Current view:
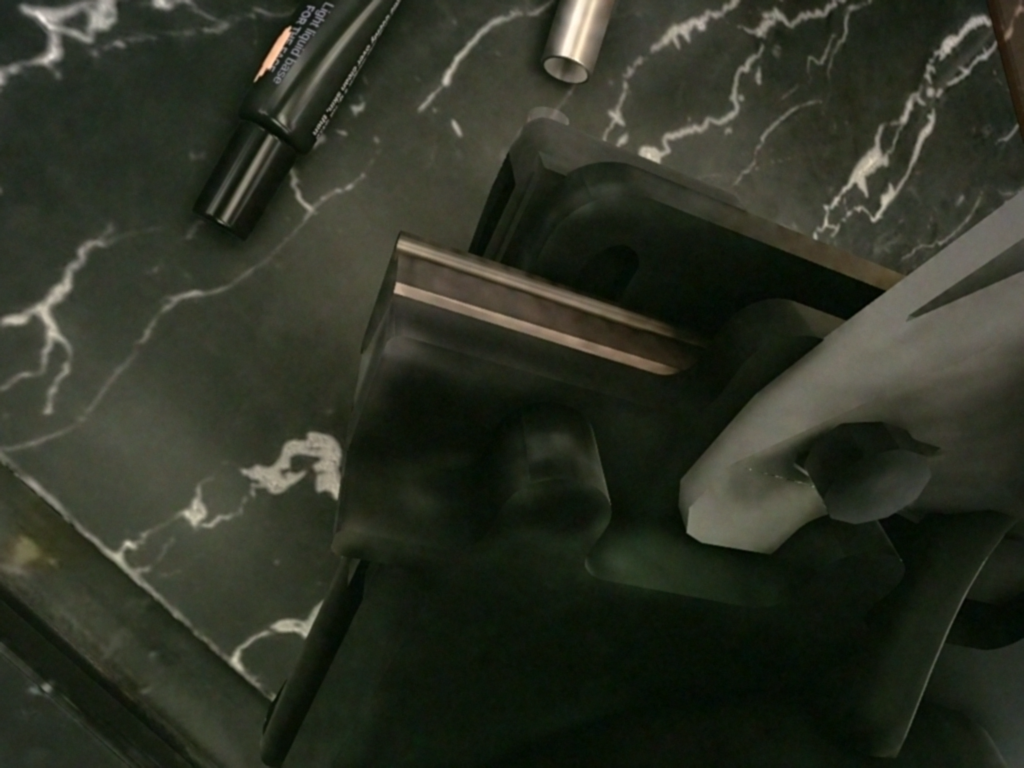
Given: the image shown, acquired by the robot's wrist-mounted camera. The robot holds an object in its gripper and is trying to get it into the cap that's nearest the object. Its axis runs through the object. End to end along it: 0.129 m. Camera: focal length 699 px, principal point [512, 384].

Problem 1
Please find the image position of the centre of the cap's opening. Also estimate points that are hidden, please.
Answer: [565, 70]

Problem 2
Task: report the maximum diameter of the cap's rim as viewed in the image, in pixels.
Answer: 45 px

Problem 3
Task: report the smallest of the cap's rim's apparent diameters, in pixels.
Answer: 21 px

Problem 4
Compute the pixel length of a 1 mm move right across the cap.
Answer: 3.8

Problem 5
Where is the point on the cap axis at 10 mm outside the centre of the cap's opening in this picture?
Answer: [554, 106]

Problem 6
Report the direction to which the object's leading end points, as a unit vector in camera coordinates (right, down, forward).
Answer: [0.23, -0.96, 0.13]

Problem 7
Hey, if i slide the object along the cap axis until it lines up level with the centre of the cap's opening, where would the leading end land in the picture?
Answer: [567, 56]

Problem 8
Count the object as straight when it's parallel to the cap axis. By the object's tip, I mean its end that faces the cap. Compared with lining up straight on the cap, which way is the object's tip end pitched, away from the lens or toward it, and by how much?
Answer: Away from the lens, 6.1°

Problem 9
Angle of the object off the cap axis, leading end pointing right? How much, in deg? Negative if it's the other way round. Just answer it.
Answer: -3.0

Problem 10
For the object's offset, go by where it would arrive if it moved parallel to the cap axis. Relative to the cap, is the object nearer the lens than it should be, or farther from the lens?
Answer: Nearer

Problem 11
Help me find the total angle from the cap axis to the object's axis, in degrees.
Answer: 6.8 degrees
